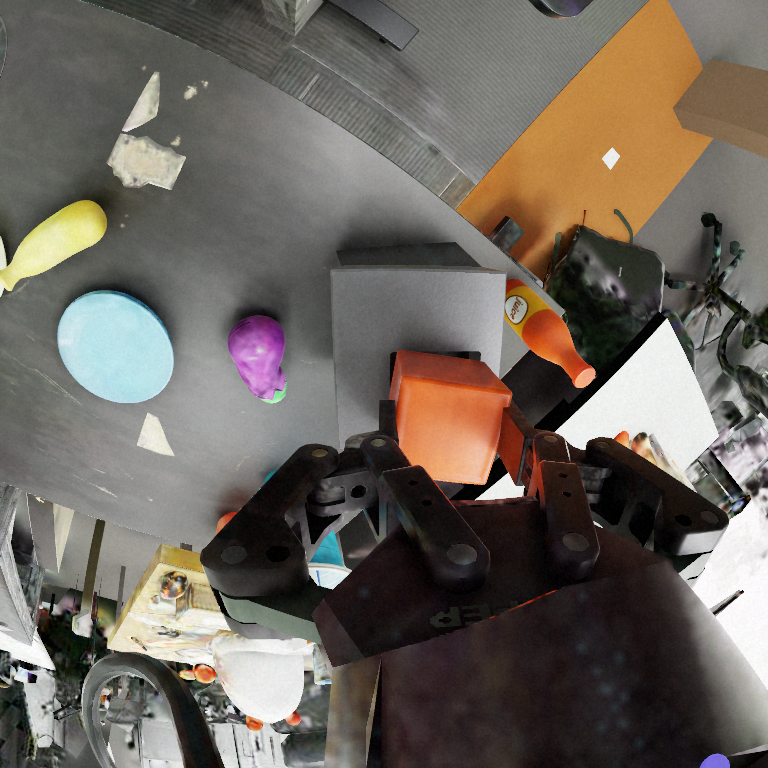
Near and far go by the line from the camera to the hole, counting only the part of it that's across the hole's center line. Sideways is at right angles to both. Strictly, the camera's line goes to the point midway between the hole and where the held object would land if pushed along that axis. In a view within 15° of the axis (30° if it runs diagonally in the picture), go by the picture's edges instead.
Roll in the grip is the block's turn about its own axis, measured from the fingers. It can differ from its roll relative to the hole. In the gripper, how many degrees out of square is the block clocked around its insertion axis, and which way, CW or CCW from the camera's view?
9° CW

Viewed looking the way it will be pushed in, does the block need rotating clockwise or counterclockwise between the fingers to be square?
counterclockwise

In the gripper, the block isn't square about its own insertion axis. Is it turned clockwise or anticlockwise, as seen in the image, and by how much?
clockwise, 9°

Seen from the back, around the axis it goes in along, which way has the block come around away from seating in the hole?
Clockwise
